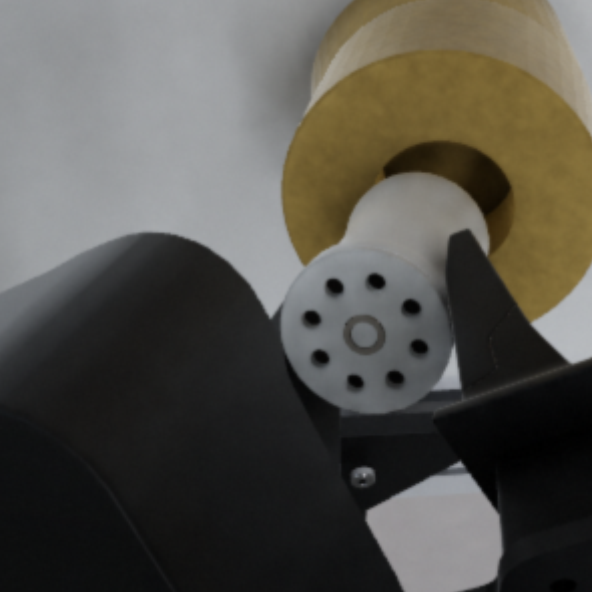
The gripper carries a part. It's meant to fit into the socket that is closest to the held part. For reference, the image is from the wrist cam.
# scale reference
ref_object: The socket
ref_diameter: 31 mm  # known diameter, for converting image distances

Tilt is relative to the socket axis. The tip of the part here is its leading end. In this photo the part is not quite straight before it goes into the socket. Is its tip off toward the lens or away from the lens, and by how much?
Away from the lens, 10.9°

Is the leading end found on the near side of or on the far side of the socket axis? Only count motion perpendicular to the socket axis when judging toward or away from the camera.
far side

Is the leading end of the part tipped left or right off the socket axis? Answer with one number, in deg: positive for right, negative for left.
+6.3

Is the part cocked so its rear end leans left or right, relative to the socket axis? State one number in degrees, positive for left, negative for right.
+6.3
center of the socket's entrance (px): (442, 207)
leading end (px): (419, 239)
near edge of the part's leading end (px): (432, 172)
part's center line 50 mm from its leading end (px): (370, 323)
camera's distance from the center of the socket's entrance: 22.9 cm
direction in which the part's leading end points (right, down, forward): [0.07, -0.30, 0.95]
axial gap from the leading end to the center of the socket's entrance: 4 mm
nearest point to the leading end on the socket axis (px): (441, 215)
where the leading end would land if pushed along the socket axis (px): (421, 231)
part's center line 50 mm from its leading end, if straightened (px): (394, 376)
